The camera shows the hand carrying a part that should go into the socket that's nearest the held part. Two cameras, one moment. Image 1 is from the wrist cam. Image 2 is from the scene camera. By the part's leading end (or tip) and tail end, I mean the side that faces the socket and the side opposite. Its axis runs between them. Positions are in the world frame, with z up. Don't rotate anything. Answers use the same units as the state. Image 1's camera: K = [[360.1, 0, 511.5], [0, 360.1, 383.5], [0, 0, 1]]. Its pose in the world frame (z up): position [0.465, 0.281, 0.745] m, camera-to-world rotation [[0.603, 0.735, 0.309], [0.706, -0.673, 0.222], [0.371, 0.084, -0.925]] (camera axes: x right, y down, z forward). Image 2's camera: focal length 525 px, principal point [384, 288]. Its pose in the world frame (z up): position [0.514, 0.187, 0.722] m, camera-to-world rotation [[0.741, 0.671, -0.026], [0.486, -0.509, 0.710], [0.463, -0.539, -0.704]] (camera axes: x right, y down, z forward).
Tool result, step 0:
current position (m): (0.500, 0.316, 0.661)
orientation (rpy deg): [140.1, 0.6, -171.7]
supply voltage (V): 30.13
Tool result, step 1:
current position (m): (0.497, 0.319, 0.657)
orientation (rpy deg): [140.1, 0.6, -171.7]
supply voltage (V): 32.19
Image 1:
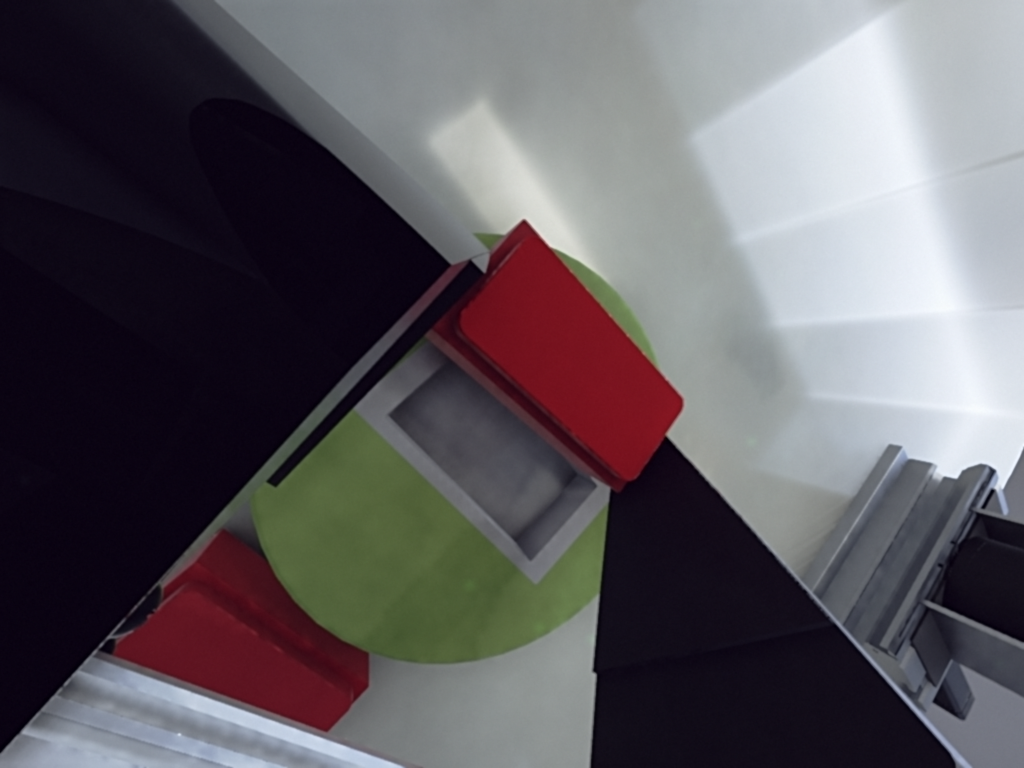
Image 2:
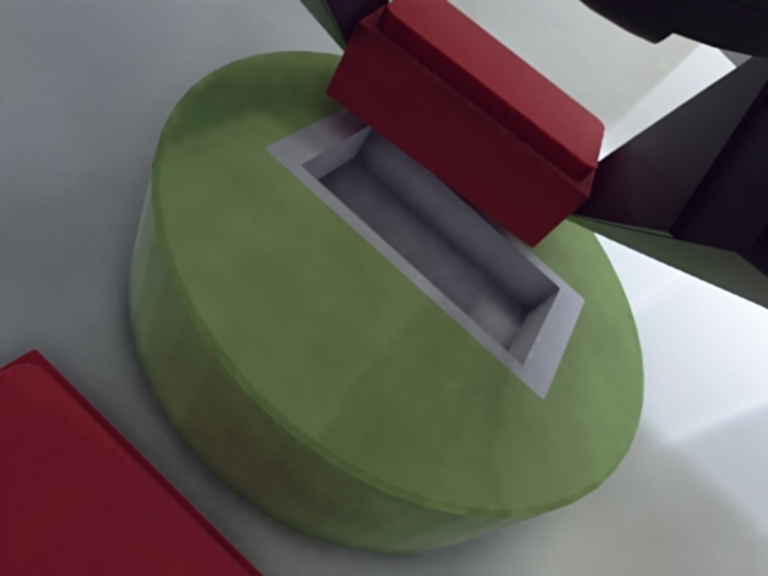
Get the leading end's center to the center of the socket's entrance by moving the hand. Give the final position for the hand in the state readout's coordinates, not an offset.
(0.511, 0.294, 0.653)
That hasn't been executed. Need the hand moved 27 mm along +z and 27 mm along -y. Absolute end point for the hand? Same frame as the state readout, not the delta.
(0.497, 0.292, 0.684)
